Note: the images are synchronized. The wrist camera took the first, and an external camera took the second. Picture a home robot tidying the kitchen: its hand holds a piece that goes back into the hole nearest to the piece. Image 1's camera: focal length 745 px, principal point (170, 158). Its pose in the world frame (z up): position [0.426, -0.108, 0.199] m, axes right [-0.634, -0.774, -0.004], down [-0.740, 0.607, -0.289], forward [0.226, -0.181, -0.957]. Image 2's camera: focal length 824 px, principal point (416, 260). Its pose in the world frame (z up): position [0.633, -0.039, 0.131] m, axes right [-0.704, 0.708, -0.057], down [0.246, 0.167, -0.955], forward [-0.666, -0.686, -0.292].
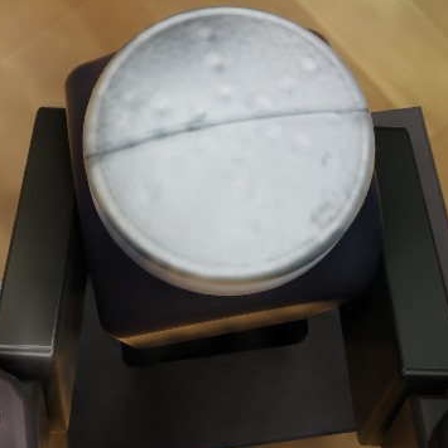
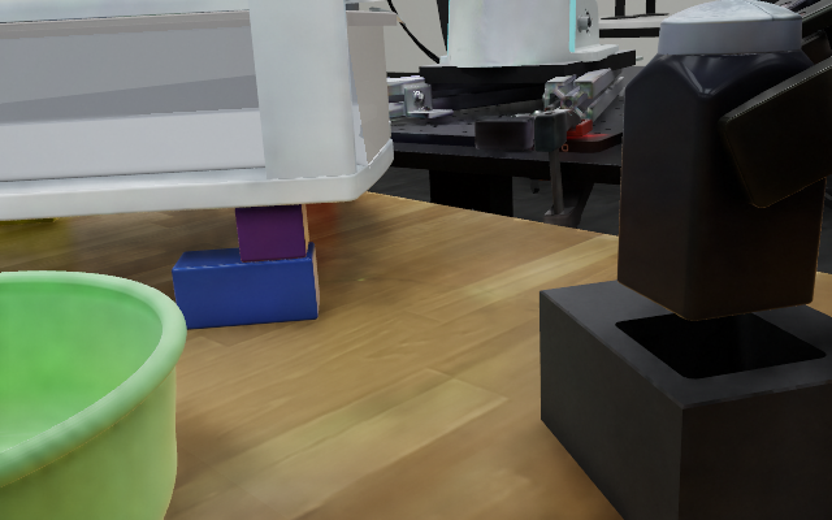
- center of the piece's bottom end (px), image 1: (204, 240)
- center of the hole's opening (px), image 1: (199, 259)
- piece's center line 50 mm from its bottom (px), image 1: (228, 175)
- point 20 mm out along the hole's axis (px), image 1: (203, 242)
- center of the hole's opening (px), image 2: (714, 338)
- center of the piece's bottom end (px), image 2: (709, 291)
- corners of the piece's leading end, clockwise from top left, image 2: (612, 281), (726, 266), (818, 303), (689, 323)
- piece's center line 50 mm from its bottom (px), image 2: (721, 92)
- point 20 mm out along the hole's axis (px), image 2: (718, 264)
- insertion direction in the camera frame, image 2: [0.06, 0.95, 0.29]
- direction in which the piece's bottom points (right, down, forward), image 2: [0.04, 0.96, 0.27]
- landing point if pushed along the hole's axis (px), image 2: (707, 338)
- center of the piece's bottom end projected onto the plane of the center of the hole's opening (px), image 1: (202, 251)
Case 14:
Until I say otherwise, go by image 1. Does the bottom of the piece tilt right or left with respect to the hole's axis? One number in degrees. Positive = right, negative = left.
-1
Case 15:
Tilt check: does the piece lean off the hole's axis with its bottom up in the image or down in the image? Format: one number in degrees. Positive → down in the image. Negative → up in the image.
-1
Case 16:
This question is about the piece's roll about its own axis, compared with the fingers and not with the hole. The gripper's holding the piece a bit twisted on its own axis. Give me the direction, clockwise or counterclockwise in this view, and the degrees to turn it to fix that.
Clockwise, 13°
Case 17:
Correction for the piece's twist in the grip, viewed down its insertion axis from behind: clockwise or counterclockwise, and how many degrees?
Clockwise 13°
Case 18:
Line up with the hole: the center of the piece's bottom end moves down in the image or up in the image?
down
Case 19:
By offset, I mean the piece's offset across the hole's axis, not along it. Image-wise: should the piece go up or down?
Down
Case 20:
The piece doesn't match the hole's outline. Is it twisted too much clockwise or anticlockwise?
anticlockwise
